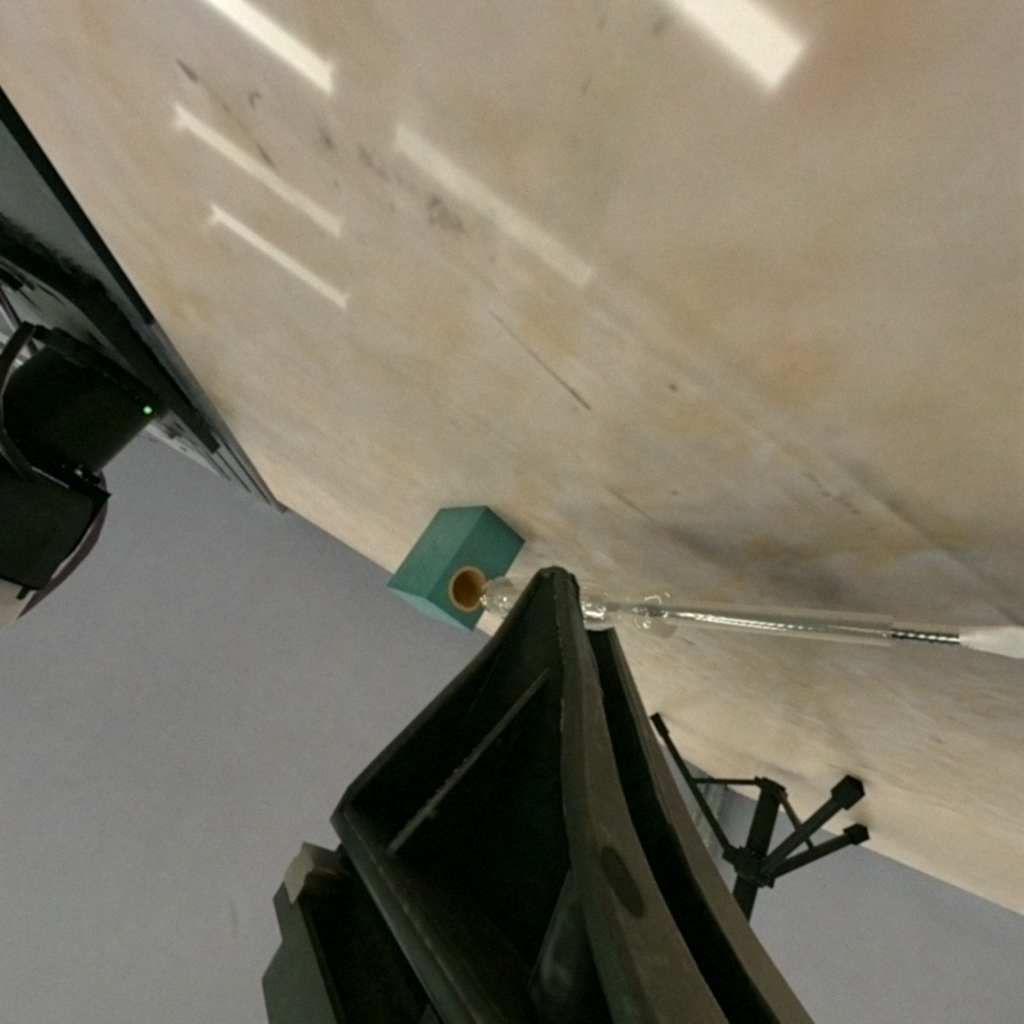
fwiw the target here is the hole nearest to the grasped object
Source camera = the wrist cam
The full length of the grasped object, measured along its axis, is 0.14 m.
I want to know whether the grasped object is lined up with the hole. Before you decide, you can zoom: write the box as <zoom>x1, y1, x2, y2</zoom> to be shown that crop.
<zoom>400, 520, 560, 680</zoom>
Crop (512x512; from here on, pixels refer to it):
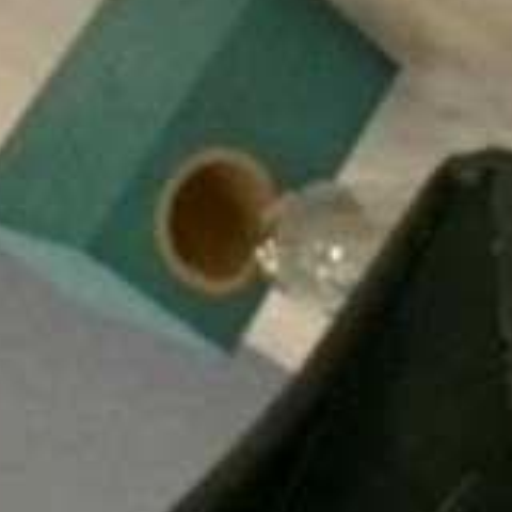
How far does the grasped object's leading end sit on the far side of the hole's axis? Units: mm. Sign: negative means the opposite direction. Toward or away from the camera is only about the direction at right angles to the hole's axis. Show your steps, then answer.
Leading end at (295, 242), hole at (218, 221)
Gap along the axis ≈ 28.9 mm
Pushed straight in, it lands at (178, 215)
Its miss has a component of 41.0 px to the near side
Scale that way ≈ 6.43 px/mm
Offset = 41.0 / 6.43 = 6.4 mm
Answer: -6.4
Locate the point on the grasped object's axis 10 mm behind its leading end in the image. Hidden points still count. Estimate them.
(346, 247)
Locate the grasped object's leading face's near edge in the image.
(251, 232)
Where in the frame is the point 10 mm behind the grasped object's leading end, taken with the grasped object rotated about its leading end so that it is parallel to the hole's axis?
(343, 254)
